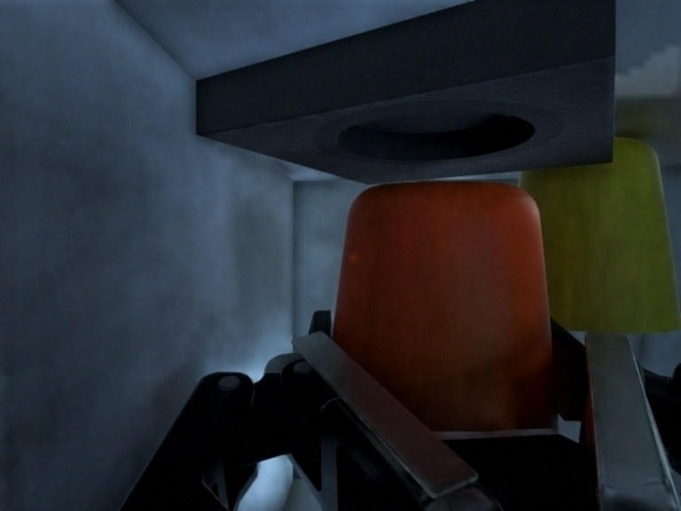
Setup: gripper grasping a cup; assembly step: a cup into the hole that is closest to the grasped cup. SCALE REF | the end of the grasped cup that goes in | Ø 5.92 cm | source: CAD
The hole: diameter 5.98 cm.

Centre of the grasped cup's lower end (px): x=440, y=186
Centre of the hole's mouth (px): x=431, y=140
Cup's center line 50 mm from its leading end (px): x=436, y=339
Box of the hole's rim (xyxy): [335, 110, 534, 160]
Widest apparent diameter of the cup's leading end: 155 px
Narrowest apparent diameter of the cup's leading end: 12 px
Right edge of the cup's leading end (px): x=519, y=185
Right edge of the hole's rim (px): x=533, y=135
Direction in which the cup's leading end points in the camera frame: [0.01, -1.00, -0.07]
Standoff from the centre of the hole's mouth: 14 mm
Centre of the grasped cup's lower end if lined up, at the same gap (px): x=431, y=184
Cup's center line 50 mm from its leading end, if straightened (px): x=440, y=342
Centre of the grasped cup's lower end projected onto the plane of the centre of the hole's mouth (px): x=440, y=143

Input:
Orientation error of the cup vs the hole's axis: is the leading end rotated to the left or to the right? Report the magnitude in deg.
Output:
Right, 1°

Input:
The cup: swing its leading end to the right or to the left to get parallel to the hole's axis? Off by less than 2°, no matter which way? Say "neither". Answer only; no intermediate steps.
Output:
neither

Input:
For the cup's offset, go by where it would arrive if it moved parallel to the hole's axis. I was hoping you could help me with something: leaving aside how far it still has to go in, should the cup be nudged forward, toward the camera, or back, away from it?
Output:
forward

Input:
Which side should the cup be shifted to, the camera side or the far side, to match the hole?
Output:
The camera side, 4 mm.

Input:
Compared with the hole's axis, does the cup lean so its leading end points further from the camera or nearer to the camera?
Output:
Nearer

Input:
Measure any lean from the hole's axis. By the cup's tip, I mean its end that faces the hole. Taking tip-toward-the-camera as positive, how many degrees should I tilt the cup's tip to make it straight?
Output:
-4 degrees

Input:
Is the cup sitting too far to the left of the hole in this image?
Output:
No

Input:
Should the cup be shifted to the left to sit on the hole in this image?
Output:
Yes
